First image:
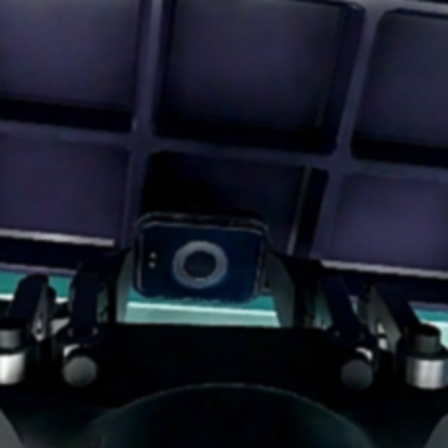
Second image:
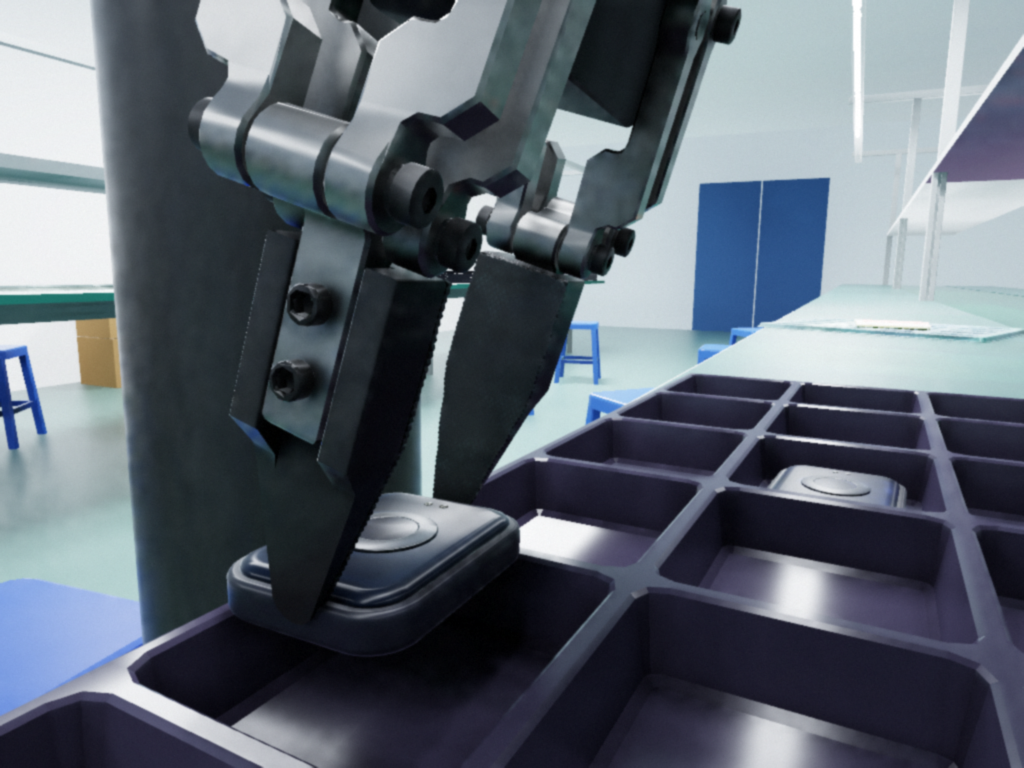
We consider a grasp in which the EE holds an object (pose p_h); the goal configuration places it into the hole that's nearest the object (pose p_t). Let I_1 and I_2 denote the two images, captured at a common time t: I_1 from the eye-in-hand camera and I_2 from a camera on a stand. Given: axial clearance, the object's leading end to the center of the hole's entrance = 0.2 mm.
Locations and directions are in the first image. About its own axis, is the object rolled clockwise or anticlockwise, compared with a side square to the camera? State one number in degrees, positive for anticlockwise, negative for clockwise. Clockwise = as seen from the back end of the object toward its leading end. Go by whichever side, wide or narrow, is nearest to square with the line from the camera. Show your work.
Across its leading end, its midline runs from (132, 243) to (265, 253)
Square to the camera, that would run from (132, 251) to (265, 245)
So it's rolled about 8° clockwise
Answer: -8
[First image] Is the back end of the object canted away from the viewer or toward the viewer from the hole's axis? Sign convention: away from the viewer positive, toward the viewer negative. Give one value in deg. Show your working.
If it were straight, the object would be seen about 34° from end-on
It's seen about 34° from end-on
Its back end leans 34 - 34 = 0°
Answer: 0
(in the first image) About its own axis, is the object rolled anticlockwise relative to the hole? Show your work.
Across its leading end, its midline runs from (132, 243) to (265, 253)
Matched to the hole, that would run from (132, 241) to (264, 254)
So it's rolled about 2° anticlockwise
Answer: Yes
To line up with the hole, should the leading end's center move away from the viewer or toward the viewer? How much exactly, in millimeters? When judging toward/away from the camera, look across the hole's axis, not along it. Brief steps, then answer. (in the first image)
The first image: leading end at (199, 248), hole at (229, 225)
The second image: leading end at (387, 580), hole at (402, 617)
Let g be the gap along the axis, d the offset away from the first image's camera, and s the offset to the right in the first image
s ≈ -12.1 mm
In the first image it looks 7.2 mm out along the axis: 0.53 g + 0.84 d + 0.04 s = 7.2
In the second image it looks 7.2 mm out along the axis: 0.88 g + 0.2 d - 0.42 s = 7.2
Solving: g = 0.4 mm, d = 8.9 mm
Answer: 8.9 mm toward
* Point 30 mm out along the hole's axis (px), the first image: (235, 273)
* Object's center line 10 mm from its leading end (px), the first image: (200, 263)
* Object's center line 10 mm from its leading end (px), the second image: (385, 531)
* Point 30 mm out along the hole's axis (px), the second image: (399, 450)
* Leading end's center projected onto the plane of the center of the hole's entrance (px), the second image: (387, 581)
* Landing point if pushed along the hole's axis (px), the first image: (199, 247)
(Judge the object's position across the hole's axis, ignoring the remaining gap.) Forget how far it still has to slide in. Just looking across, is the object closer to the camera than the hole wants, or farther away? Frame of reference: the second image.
farther away
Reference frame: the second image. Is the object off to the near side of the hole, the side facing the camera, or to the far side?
far
